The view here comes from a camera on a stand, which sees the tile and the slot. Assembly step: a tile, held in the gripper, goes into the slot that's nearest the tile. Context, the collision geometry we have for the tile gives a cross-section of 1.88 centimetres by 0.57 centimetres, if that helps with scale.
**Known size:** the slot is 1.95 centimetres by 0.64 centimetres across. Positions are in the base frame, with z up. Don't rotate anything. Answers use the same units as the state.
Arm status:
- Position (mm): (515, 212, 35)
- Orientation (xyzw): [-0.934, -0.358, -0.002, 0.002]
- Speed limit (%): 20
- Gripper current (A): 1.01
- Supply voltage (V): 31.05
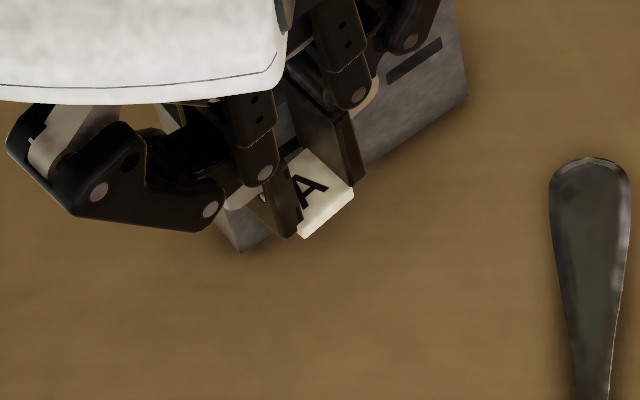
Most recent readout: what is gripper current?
1.01 A
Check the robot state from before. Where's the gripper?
(515, 212, 35)
